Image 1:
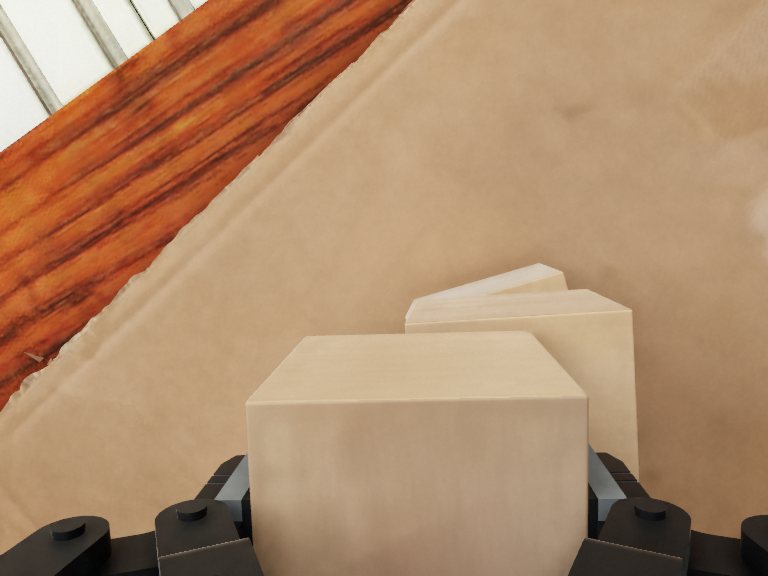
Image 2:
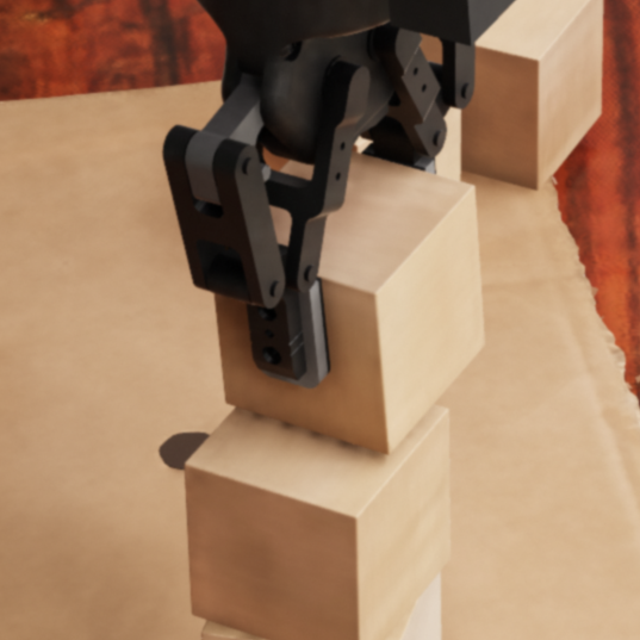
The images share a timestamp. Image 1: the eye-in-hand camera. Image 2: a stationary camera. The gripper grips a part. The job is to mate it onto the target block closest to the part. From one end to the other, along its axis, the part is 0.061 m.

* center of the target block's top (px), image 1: (522,423)
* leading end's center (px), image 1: (419,438)
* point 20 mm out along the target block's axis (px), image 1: (531,448)
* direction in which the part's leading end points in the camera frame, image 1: [0.05, -0.12, 0.99]
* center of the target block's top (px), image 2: (317,435)
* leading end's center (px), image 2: (355,374)
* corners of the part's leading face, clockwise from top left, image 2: (324,296), (486,345), (389,456), (224,404)
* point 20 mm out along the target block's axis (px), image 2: (315,382)
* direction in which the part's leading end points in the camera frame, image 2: [0.08, 0.79, 0.61]
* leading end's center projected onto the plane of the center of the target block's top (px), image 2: (356,384)
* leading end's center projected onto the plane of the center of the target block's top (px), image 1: (419,434)
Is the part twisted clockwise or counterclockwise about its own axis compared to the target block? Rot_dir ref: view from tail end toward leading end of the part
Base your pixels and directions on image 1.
clockwise
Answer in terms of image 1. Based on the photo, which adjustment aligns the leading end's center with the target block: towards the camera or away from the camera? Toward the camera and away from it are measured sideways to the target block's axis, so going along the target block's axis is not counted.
towards
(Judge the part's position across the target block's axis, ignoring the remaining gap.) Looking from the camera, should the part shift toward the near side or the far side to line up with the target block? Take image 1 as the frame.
Near side
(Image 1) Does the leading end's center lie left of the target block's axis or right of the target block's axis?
left
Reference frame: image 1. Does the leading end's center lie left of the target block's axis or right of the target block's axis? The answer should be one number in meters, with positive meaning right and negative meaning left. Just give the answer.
-0.0280
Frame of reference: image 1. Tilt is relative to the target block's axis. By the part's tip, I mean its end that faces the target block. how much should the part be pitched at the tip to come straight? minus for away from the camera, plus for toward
-2°
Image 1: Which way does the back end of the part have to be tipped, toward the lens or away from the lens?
Toward the lens
